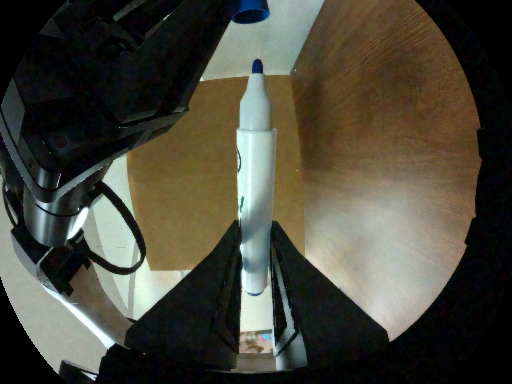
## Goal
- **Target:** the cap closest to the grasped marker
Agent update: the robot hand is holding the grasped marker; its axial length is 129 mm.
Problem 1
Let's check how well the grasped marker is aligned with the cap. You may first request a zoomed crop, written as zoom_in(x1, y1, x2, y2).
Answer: zoom_in(170, 0, 360, 190)
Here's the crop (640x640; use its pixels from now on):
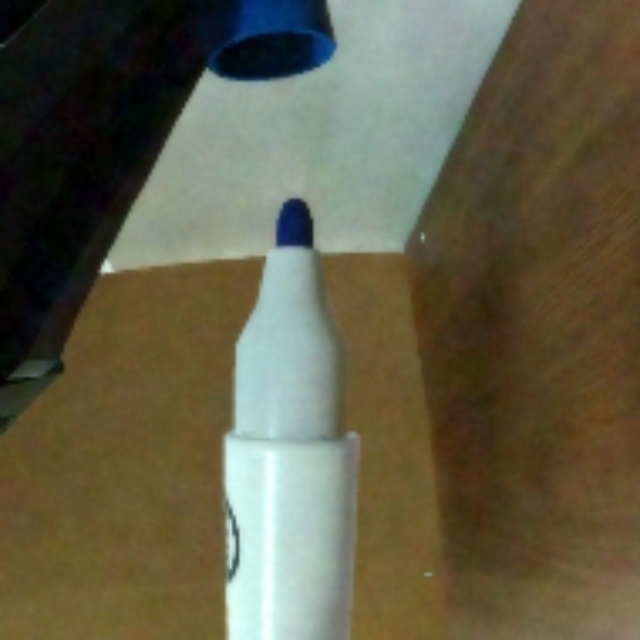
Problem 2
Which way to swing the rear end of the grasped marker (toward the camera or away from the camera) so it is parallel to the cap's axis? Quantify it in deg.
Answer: 1 deg away
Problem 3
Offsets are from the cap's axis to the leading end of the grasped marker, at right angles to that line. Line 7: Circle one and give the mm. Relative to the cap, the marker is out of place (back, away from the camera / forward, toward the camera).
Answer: Forward, toward the camera, 3.7 mm
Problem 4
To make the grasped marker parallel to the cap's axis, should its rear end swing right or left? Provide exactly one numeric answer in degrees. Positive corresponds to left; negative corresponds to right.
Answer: -9
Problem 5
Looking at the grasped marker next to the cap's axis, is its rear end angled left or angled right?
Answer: Left
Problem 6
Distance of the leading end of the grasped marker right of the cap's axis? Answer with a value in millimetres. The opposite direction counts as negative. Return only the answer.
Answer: -0.2
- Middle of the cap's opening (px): (271, 56)
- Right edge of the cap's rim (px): (329, 49)
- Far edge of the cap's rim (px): (275, 77)
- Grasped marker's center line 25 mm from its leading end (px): (292, 410)
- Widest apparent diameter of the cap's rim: 115 px
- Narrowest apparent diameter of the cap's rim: 45 px
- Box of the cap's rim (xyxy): [214, 31, 328, 78]
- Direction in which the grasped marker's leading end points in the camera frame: [0.01, -0.89, -0.45]
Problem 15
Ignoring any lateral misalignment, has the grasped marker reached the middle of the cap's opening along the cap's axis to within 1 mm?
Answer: No
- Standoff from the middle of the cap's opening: 20.6 mm
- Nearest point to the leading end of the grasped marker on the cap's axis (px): (298, 203)
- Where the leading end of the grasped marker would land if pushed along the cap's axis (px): (267, 44)
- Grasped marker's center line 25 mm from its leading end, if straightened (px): (327, 408)
